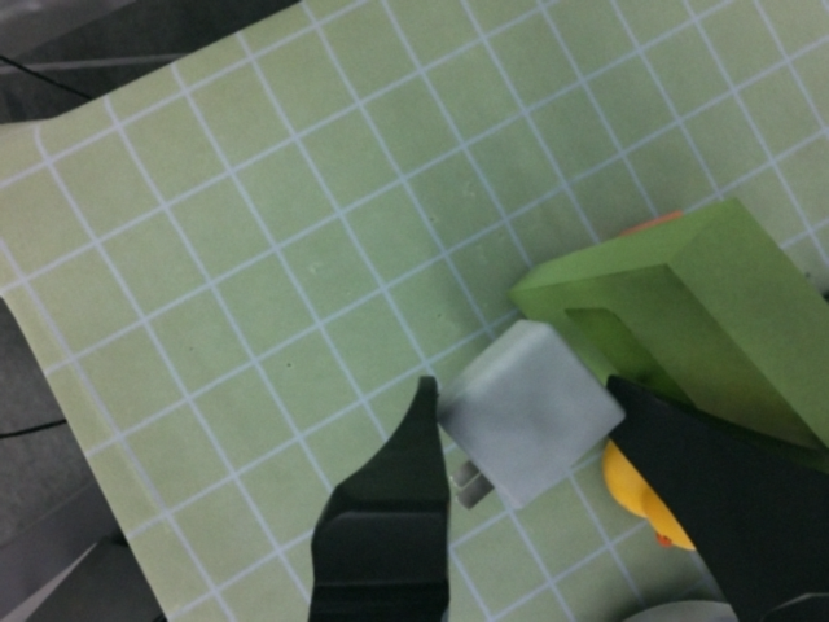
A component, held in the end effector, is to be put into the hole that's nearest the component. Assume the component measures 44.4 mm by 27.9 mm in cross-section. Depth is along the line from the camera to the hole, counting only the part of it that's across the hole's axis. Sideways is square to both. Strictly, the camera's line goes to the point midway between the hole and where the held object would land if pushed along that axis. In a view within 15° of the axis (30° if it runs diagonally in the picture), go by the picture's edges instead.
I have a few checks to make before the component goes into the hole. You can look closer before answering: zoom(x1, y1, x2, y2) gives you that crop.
zoom(390, 150, 780, 540)
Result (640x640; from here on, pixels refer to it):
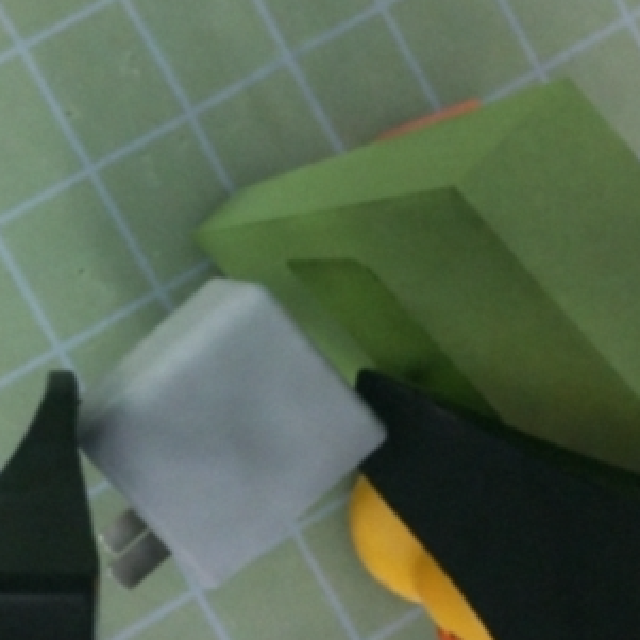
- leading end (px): (298, 344)
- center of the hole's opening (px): (382, 333)
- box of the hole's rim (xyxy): [281, 257, 510, 427]
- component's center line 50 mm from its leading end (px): (138, 485)
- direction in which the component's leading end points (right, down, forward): [0.75, -0.66, 0.00]
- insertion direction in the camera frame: [0.74, -0.67, 0.04]
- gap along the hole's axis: 14 mm
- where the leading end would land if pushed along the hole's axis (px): (342, 302)
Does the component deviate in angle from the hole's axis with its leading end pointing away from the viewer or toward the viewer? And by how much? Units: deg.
toward, 2°
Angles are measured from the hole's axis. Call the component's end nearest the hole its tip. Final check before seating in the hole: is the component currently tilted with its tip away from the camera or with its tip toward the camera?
It is tilted with its tip 2° toward the camera.
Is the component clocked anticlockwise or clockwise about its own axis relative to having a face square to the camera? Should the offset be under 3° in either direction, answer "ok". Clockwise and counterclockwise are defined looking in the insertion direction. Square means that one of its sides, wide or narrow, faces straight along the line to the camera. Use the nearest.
clockwise
